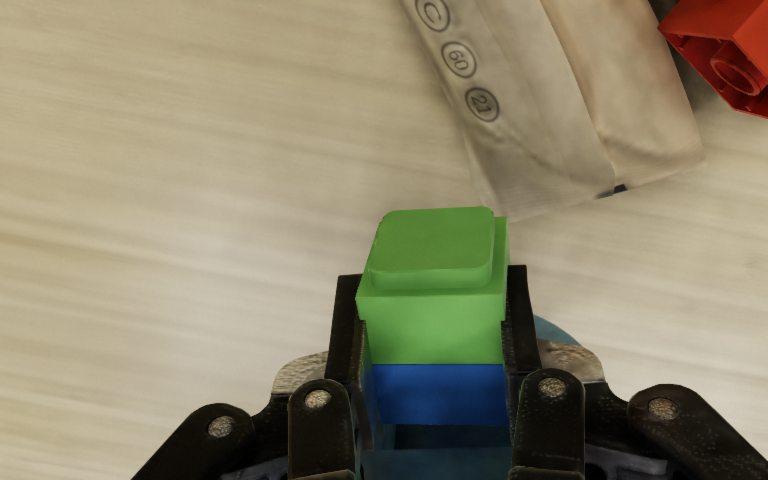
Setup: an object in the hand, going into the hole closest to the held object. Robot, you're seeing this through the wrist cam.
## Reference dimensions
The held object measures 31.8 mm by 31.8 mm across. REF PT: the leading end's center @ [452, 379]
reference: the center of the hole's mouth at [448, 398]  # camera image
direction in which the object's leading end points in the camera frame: [0.15, 0.84, 0.52]
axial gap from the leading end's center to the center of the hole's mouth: 4.9 mm
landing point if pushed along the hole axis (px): [453, 392]
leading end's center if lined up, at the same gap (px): [446, 384]
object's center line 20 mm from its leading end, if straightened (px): [445, 319]
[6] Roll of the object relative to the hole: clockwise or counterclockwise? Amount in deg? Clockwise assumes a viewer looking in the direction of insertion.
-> 4° clockwise
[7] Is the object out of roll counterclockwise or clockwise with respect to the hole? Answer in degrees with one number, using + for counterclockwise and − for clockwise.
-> -4
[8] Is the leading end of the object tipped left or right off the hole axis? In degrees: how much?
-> 1° right
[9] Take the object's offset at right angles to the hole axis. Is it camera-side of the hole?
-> No.
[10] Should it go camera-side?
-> Yes.
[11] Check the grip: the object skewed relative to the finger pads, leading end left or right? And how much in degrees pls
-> 2° right
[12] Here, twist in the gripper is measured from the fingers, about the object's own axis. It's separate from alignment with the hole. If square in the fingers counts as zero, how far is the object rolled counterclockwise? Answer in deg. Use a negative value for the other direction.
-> -6
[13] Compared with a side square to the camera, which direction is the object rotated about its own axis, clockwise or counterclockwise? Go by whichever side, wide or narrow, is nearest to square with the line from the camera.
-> clockwise
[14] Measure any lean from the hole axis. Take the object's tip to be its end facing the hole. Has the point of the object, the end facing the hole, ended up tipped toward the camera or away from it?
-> Toward the camera
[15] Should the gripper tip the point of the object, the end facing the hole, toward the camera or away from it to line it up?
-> Away from it
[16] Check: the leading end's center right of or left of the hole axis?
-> right
